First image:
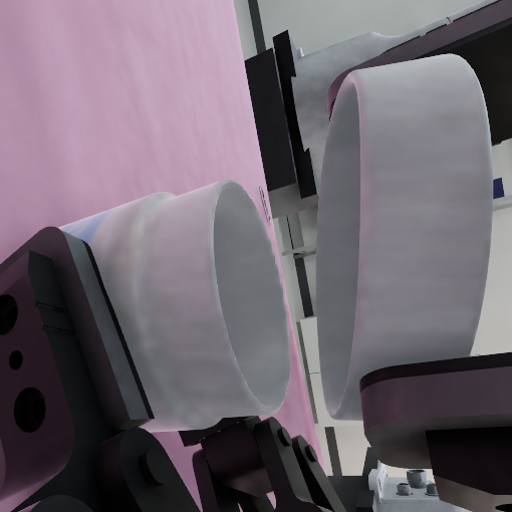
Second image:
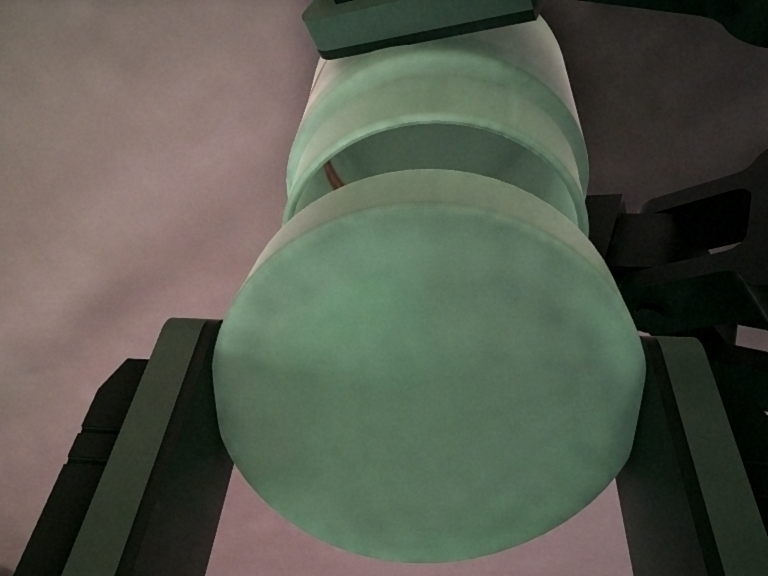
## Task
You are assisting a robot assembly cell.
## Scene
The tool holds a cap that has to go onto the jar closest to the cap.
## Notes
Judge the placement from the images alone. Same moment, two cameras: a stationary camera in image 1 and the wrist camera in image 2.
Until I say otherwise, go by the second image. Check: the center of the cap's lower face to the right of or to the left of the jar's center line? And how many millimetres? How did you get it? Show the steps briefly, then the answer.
Leading end at (428, 353), jar at (433, 251)
Gap along the axis ≈ 14.6 mm
Pushed straight on, it lands at (430, 282)
Its miss has a component of 2.5 px left
Scale that way ≈ 6.49 px/mm
Offset = 2.5 / 6.49 = 0.4 mm
=> left, 0.4 mm
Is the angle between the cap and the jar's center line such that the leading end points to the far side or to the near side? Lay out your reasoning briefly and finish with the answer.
If it were straight, the cap would be seen about 49° from end-on
It's seen about 32° from end-on
Its rear end leans 49 - 32 = 17° to the near side, so its leading end points to the far side
=> far side
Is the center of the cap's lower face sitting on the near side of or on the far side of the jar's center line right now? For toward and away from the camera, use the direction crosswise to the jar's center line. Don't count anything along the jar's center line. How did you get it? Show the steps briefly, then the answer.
The second image: leading end at (428, 353), jar at (433, 251)
The first image: leading end at (328, 257), jar at (258, 296)
Let g be the gap along the axis, d the offset away from the second image's camera, and s the offset to the right in the second image
s ≈ -0.4 mm
In the second image it looks 14.4 mm out along the axis: 0.65 g + 0.76 d = 14.4
In the first image it looks 12.7 mm out along the axis: 0.96 g - 0.22 d - 0.16 s = 12.7
Solving: g = 14.6 mm, d = 6.4 mm
=> far side
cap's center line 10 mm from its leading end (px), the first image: (393, 254)
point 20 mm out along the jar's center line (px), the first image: (369, 273)
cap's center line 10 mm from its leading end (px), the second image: (427, 393)
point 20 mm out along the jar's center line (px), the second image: (430, 352)
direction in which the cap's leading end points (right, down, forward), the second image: [0.06, -0.45, 0.89]
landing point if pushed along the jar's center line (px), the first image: (246, 276)
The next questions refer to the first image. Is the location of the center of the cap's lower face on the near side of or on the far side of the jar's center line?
near side
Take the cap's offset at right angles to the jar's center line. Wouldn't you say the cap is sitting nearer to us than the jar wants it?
Yes
